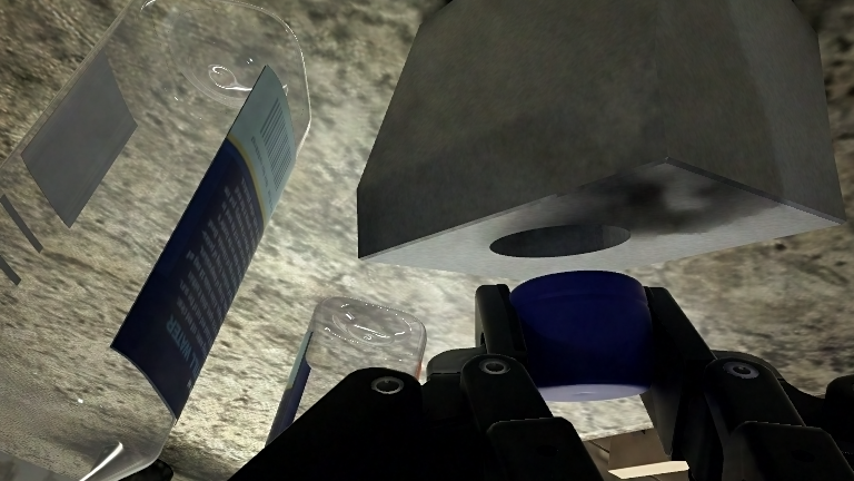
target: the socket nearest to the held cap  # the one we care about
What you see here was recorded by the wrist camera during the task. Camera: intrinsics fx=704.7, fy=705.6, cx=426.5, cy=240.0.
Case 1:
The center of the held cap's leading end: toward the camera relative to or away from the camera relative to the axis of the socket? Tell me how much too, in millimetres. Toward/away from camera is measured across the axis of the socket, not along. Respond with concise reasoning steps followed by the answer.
Leading end at (574, 288), socket at (559, 242)
Gap along the axis ≈ 11.1 mm
Pushed straight in, it lands at (569, 241)
Its miss has a component of 0.7 px toward the camera
Scale that way ≈ 0.96 px/mm
Offset = 0.7 / 0.96 = 0.7 mm
=> Toward, 0.7 mm
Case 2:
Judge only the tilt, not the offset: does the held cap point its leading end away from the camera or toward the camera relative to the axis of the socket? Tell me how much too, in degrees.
Away, 7°
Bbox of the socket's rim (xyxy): [489, 224, 631, 257]
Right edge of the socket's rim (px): (631, 236)
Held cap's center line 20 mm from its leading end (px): (583, 378)
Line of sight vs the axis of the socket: 77°
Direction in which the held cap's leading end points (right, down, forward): [-0.02, -0.93, 0.35]
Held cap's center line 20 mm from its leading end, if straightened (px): (583, 379)
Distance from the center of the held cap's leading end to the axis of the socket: 2.5 mm
